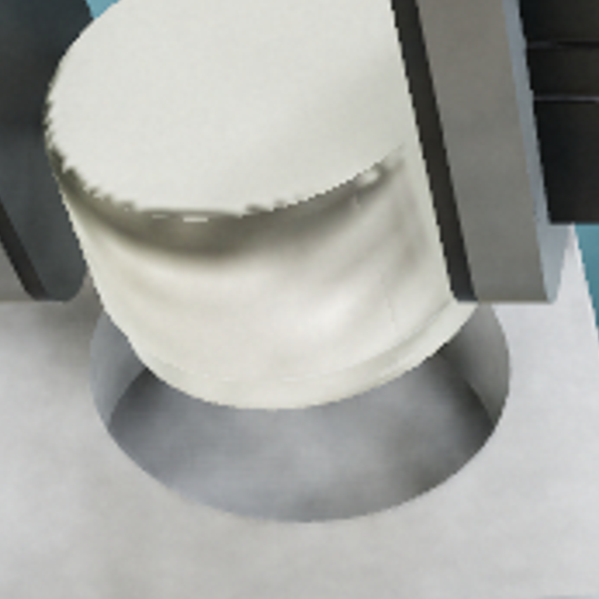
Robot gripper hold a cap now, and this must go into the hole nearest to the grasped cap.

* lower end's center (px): (307, 266)
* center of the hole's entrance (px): (301, 358)
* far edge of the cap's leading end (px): (306, 139)
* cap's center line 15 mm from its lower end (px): (259, 113)
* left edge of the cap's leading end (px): (121, 296)
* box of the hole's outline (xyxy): [88, 215, 510, 521]
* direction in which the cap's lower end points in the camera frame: [0.15, 0.56, 0.82]
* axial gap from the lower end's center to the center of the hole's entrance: 6 mm
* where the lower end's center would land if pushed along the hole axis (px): (307, 323)
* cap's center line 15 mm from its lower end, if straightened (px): (306, 110)
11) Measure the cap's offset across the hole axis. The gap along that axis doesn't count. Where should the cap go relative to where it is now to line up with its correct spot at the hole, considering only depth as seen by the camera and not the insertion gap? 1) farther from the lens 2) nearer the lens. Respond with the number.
2
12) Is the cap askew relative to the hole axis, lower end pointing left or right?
right
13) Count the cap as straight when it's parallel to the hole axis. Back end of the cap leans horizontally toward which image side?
Left
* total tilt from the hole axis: 13°
